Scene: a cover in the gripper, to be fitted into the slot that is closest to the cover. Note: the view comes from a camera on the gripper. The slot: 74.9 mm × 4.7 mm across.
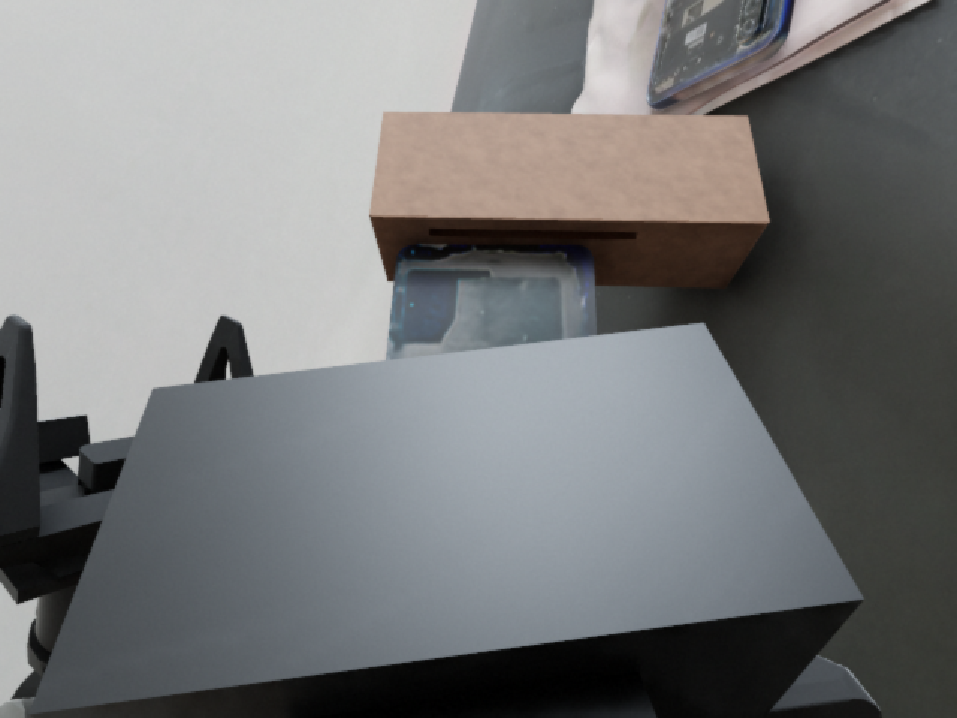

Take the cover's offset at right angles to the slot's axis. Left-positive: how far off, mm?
14.2 mm
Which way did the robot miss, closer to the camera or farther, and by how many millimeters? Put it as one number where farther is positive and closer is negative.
+4.7 mm
